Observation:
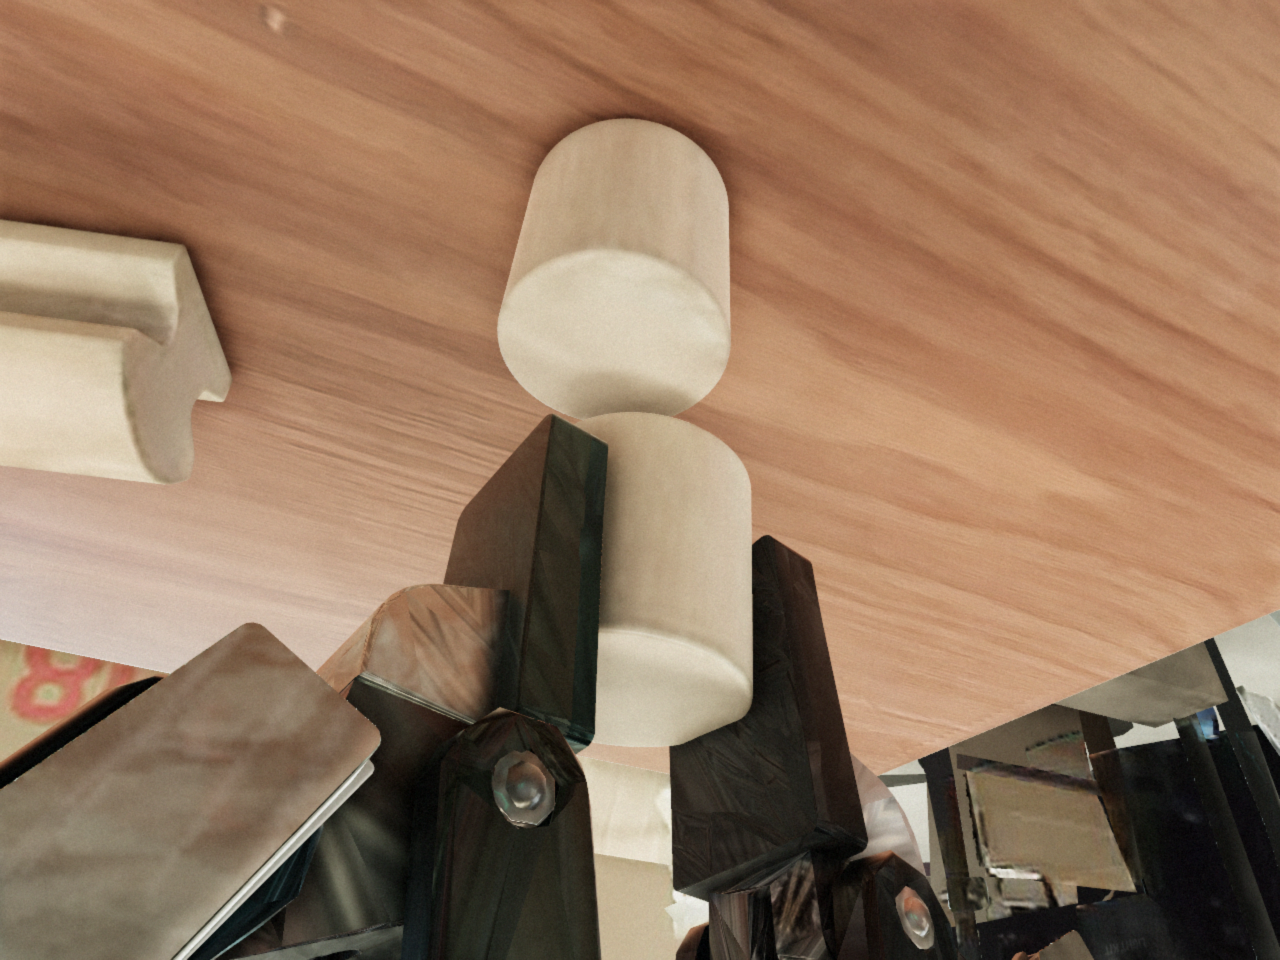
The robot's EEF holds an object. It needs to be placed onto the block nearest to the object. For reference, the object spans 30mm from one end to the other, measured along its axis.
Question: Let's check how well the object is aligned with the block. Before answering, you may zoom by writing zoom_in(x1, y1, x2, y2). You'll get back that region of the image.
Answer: zoom_in(290, 60, 1060, 830)
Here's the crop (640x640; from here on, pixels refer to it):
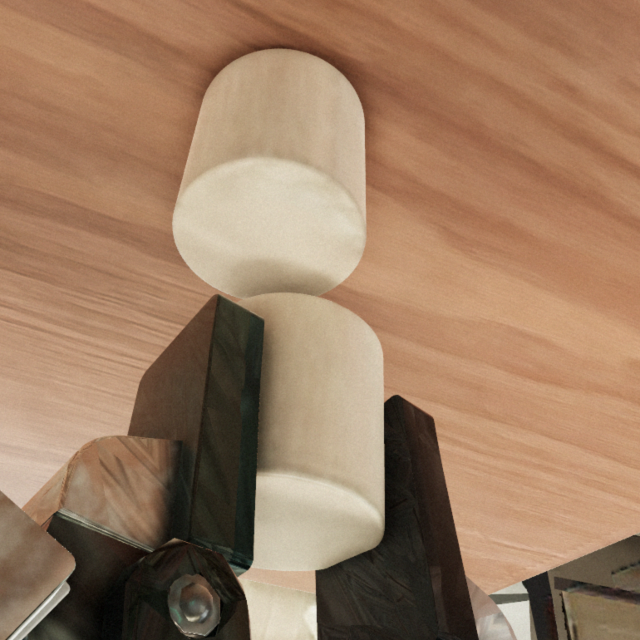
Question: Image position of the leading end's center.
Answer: [292, 354]
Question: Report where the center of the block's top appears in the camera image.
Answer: [268, 241]
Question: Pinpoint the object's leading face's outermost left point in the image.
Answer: [203, 345]
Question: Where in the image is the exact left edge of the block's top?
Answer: [171, 233]
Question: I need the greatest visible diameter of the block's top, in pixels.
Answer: 195 px
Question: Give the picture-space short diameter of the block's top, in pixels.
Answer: 144 px
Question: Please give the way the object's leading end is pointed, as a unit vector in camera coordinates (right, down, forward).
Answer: [0.08, -0.75, 0.65]
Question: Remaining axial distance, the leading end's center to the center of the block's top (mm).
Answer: 8.3 mm
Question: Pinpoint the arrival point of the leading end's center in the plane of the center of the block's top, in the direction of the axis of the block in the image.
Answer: [294, 315]
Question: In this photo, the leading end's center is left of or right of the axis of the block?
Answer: Right
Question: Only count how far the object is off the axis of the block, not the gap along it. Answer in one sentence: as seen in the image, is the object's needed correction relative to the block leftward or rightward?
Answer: Its needed correction is leftward.
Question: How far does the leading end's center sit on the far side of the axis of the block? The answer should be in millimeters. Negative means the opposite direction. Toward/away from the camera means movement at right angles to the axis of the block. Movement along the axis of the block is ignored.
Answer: 16.3
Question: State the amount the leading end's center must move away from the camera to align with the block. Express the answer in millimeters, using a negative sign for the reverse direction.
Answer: -16.3
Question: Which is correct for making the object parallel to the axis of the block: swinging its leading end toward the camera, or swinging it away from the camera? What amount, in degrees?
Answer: Toward, 3°
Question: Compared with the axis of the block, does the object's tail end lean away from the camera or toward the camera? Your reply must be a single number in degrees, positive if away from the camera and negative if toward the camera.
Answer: -3
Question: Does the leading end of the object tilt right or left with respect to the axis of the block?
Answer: Right
